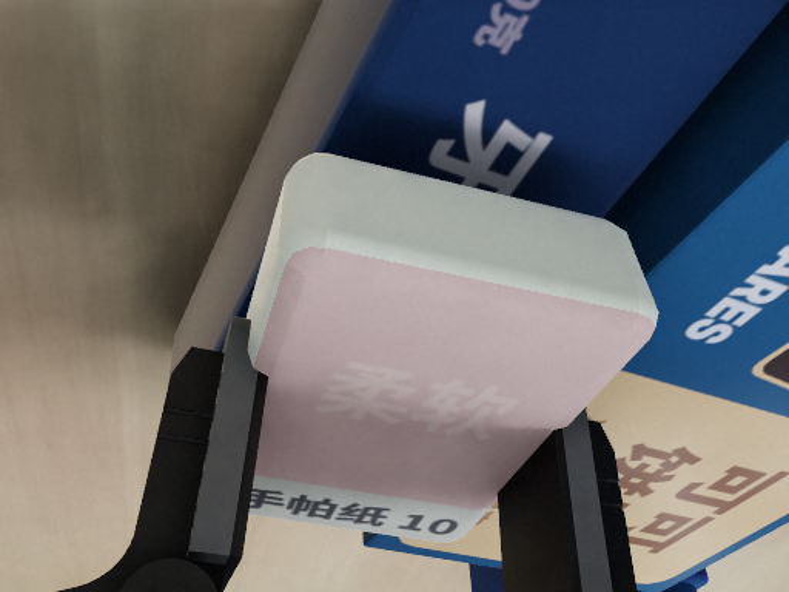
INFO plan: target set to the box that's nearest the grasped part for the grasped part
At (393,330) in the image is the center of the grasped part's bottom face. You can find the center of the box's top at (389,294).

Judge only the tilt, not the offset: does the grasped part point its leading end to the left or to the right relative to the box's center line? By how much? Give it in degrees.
right, 1°

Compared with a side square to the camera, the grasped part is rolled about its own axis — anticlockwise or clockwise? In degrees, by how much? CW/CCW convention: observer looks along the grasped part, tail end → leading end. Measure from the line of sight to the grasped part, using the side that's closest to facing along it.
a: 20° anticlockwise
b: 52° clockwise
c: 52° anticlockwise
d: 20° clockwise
d

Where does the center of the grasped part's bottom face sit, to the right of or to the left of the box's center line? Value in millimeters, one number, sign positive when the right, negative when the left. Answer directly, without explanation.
0.5

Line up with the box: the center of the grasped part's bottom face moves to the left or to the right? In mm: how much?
left, 0.5 mm

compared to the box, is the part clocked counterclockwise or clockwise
counterclockwise

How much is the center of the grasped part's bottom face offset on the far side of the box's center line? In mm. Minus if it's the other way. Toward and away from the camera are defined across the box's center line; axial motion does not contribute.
0.0

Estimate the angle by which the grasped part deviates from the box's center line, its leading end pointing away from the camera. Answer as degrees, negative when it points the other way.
1
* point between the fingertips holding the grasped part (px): (396,398)
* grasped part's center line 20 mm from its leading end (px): (394,423)
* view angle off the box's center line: 48°
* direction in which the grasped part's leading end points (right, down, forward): [-0.01, -0.73, 0.68]
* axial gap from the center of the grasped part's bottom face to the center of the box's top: 9.0 mm
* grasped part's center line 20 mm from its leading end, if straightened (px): (396,424)
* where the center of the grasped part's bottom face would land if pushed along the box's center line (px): (391,294)
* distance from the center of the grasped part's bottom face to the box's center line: 0.5 mm
